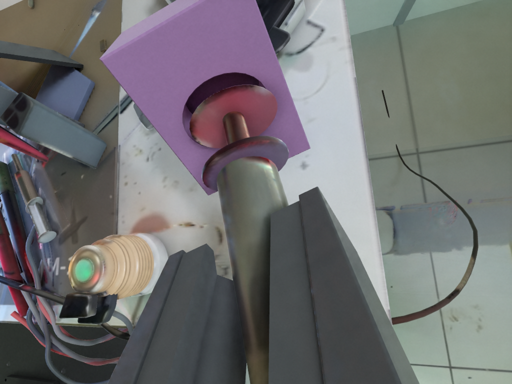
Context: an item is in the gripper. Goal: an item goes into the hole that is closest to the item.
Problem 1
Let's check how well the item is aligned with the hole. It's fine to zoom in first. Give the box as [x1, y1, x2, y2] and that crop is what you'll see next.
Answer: [110, 30, 390, 310]
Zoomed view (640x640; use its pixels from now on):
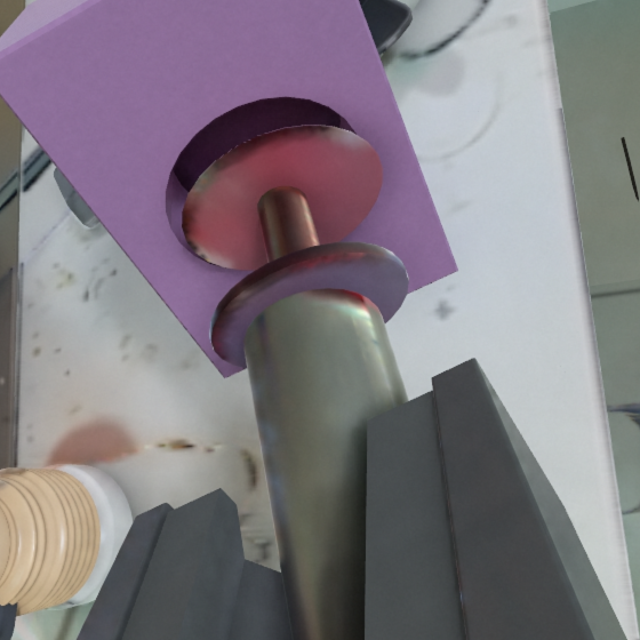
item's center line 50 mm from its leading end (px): [347, 475]
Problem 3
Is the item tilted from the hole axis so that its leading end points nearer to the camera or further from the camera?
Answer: nearer
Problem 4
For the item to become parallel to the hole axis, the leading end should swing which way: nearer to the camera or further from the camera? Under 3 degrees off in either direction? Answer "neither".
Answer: further
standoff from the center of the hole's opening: 3.6 mm
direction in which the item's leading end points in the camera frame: [-0.21, -0.82, 0.53]
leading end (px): [280, 196]
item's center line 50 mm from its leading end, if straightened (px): [329, 406]
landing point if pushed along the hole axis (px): [278, 186]
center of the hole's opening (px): [265, 190]
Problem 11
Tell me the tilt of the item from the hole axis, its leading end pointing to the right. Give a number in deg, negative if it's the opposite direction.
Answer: -1
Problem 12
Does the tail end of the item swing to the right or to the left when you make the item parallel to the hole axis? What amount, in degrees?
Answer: left, 1 degree
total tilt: 16 degrees
